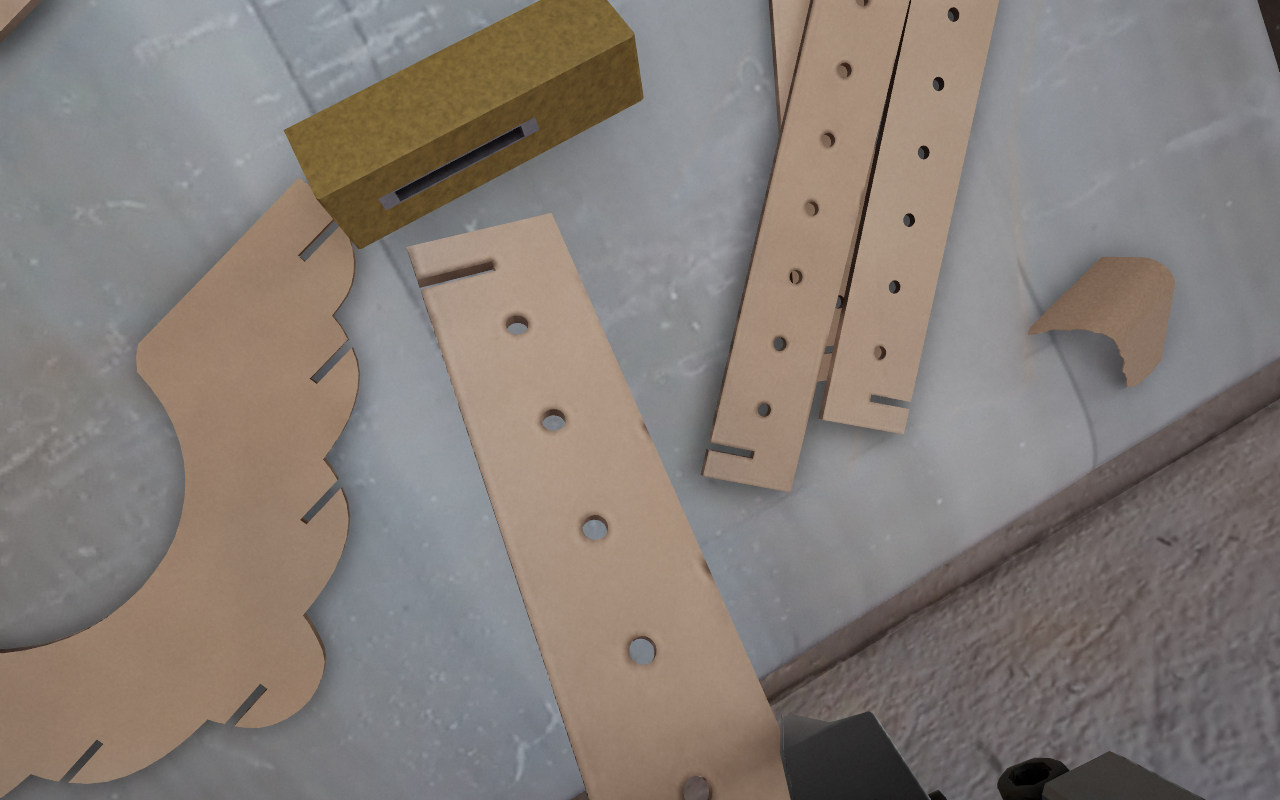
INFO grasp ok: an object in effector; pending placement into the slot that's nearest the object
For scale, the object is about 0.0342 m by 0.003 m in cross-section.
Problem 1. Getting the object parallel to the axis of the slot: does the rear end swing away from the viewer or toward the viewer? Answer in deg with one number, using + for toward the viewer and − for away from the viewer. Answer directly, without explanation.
0.1
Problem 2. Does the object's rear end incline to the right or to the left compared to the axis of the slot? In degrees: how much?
left, 7.4°
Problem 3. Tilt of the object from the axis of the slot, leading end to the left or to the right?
right
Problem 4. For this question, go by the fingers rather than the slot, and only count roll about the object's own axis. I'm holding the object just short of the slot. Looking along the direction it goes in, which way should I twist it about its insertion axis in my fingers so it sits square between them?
Counterclockwise
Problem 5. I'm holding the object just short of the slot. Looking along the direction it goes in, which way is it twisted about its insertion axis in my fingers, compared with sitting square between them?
Clockwise
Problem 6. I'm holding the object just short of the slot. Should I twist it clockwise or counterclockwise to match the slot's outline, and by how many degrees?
Counterclockwise, 13.7 degrees.
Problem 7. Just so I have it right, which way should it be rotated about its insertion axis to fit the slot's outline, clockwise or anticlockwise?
Anticlockwise
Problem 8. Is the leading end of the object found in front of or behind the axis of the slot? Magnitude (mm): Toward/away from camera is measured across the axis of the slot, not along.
in front, 0.9 mm
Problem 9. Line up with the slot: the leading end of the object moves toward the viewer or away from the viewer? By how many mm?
away, 0.9 mm
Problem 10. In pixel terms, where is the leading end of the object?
(481, 233)
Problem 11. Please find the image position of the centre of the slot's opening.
(460, 163)
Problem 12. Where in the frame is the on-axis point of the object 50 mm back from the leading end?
(552, 416)
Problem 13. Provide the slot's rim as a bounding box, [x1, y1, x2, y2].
[394, 125, 524, 201]
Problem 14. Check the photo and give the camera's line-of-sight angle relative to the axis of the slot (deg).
45.4°
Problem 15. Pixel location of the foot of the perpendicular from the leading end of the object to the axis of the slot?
(498, 226)
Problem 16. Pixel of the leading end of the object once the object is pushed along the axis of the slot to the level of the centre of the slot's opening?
(444, 169)
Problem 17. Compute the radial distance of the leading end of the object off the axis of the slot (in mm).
4.4 mm
